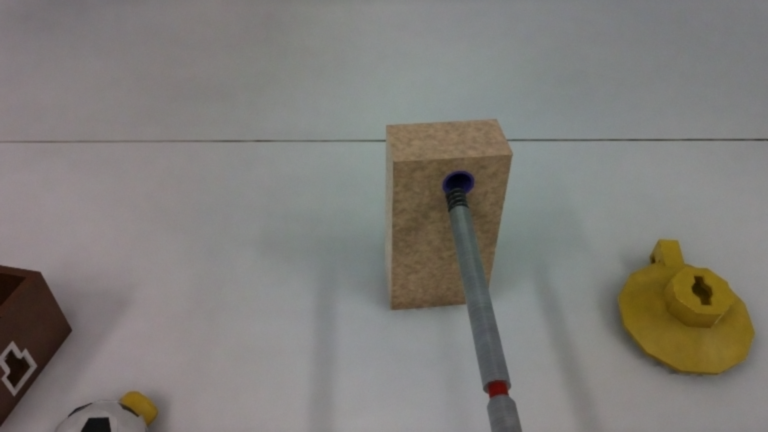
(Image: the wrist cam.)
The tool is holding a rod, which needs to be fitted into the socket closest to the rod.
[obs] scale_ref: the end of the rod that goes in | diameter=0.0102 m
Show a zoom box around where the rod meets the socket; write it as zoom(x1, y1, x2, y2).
zoom(390, 140, 490, 240)
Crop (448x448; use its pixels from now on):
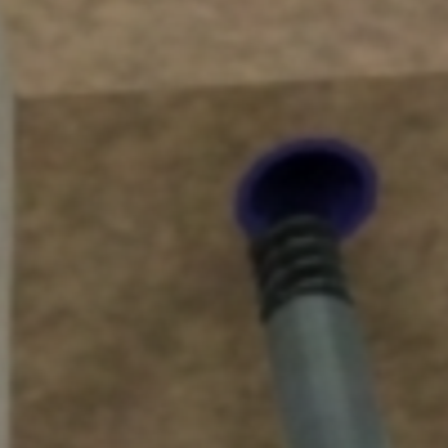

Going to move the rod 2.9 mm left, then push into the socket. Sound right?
Not yet. That move goes the wrong way. Tilt the rod's tail end 3° right, pivoting on its leading end. Shift the rod 2.9 mm right. Then push it straight in.
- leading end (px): (290, 230)
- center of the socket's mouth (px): (306, 197)
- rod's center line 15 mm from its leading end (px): (309, 318)
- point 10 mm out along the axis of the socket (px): (324, 252)
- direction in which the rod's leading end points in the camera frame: [-0.05, -0.66, 0.75]
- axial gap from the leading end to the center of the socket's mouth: 4.7 mm
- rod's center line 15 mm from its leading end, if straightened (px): (317, 316)
